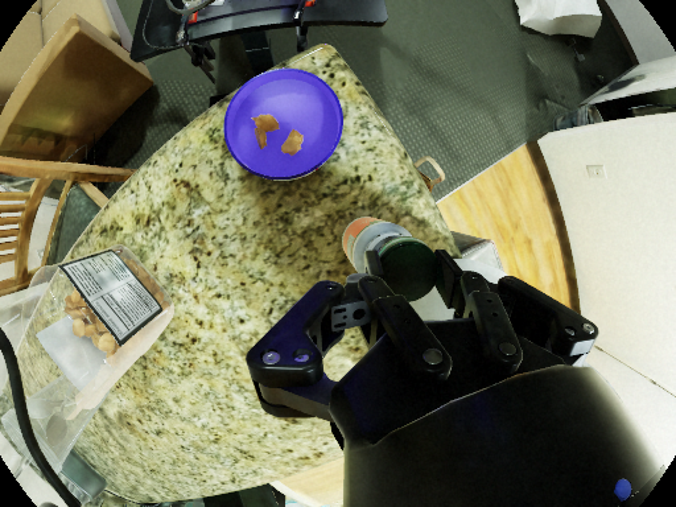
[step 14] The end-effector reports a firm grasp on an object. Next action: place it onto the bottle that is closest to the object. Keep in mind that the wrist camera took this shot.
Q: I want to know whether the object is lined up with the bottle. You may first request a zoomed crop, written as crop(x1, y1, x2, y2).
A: crop(320, 190, 460, 330)
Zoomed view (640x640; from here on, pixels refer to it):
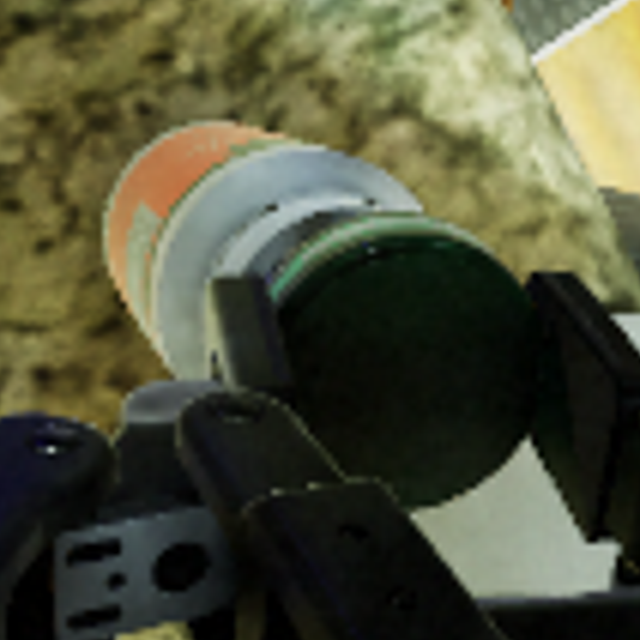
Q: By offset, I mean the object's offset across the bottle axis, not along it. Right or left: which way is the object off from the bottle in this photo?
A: It's off to the right.
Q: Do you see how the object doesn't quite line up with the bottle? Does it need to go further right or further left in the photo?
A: It needs to go further left.
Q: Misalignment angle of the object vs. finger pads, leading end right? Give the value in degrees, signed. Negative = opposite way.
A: 0
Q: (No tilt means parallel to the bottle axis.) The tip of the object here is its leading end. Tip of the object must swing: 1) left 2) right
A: 1
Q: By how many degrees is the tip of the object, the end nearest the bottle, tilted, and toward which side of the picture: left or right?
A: 8° to the right
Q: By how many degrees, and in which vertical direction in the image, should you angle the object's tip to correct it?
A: 7° down
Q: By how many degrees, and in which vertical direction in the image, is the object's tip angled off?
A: 7° up
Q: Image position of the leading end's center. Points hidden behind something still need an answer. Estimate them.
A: (387, 347)
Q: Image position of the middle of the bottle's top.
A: (346, 330)
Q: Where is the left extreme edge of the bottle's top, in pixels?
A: (223, 334)
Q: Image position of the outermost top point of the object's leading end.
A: (397, 209)
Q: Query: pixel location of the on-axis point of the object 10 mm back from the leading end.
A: (401, 373)
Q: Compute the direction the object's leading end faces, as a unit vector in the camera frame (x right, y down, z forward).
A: [0.04, -0.31, 0.95]
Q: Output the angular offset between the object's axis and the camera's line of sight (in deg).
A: 24°
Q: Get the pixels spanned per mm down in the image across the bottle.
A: 6.5
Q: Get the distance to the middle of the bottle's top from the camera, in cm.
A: 18.7 cm
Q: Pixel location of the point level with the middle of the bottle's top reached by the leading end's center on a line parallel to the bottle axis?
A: (357, 326)
